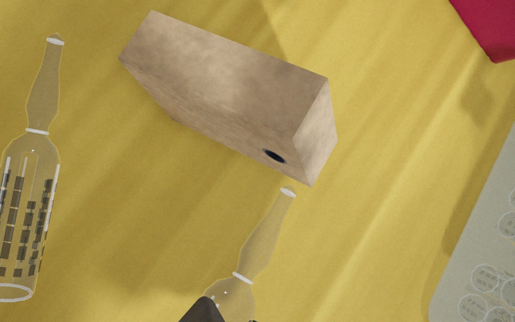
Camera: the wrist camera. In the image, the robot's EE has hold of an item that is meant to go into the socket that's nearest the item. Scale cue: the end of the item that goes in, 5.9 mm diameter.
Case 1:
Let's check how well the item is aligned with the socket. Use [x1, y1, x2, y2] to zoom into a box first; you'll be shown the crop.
[230, 120, 400, 290]
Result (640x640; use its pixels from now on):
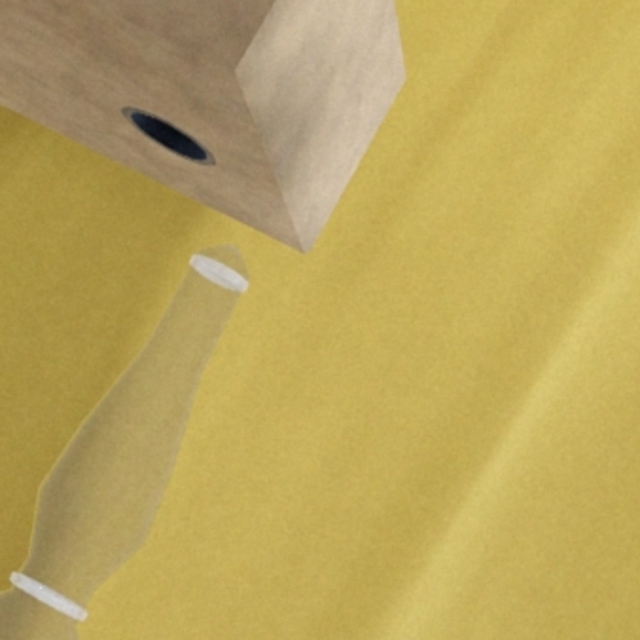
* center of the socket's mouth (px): [168, 136]
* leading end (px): [235, 241]
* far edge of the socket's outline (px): [165, 146]
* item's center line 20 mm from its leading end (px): [121, 459]
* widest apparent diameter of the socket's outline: 88 px
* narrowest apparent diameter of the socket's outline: 20 px
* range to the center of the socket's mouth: 14.0 cm
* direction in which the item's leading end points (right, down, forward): [0.47, -0.86, 0.20]
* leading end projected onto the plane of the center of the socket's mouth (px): [260, 198]
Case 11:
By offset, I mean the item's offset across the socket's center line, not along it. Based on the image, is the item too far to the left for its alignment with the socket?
No
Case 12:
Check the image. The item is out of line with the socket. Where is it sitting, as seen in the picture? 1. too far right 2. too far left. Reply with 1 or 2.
1
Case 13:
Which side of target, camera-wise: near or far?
Far.
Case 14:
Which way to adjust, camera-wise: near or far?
Near.
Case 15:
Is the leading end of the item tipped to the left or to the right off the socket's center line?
left
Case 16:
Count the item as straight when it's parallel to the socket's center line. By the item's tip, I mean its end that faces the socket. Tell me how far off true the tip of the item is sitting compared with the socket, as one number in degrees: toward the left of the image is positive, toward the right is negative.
2°
